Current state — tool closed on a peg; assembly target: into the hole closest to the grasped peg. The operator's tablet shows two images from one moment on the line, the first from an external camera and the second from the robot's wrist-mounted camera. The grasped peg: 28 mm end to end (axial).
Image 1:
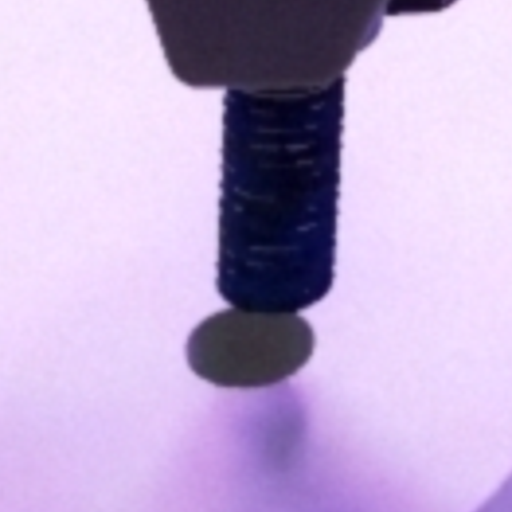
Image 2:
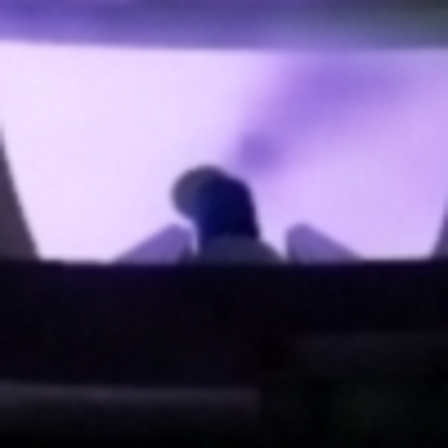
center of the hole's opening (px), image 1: (250, 344)
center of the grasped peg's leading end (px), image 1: (275, 284)
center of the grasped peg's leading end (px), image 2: (222, 199)
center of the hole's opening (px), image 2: (204, 194)
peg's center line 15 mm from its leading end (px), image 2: (231, 256)
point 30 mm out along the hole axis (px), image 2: (243, 319)
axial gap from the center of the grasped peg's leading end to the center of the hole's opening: 7 mm
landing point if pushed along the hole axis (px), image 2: (213, 173)
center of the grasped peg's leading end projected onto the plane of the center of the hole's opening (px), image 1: (279, 368)

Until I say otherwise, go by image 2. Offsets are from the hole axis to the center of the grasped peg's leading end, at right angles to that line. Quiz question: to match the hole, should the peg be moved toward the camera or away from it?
Away from it

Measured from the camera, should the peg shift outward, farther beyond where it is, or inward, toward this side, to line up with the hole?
Outward

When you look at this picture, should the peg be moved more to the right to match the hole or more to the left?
left

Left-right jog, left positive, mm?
2 mm

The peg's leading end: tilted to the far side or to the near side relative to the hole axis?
far side

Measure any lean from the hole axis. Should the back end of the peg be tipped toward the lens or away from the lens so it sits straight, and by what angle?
Away from the lens, 4°

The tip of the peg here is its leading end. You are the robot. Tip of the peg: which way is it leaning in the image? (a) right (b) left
a

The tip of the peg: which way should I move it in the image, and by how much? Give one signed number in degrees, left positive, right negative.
4°

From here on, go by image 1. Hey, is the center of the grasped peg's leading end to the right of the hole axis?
yes

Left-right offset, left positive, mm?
-2 mm

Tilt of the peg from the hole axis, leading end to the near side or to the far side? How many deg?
near side, 2 deg
